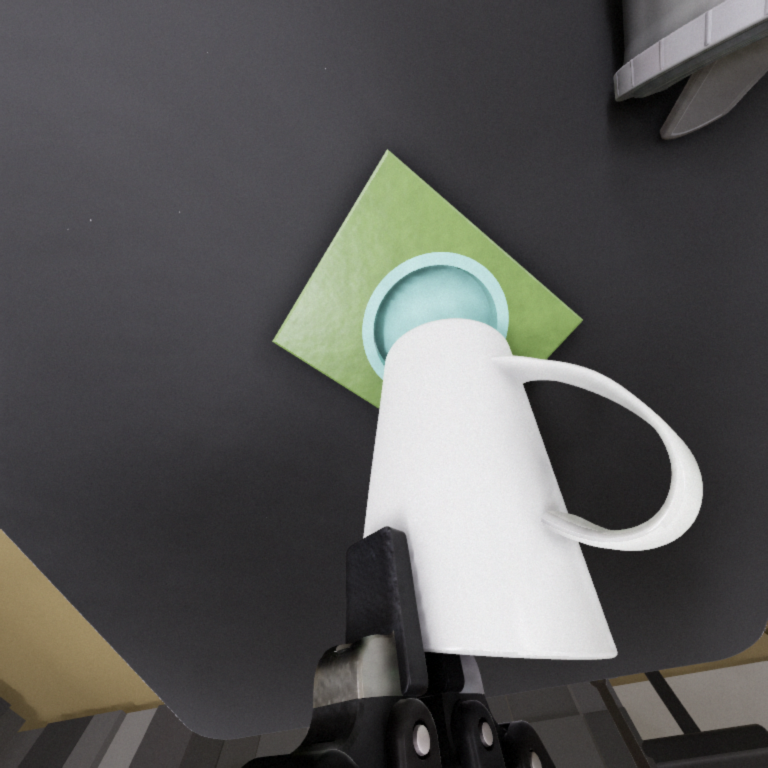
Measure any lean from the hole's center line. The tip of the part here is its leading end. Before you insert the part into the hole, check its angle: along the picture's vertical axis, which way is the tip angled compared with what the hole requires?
Up
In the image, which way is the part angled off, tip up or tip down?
Tip up
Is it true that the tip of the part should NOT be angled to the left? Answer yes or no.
no
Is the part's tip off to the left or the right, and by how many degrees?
The right, 3°
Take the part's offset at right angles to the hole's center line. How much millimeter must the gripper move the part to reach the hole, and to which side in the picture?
3.6 mm to the left
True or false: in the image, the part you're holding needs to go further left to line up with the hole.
True
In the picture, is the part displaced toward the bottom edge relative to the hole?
Yes
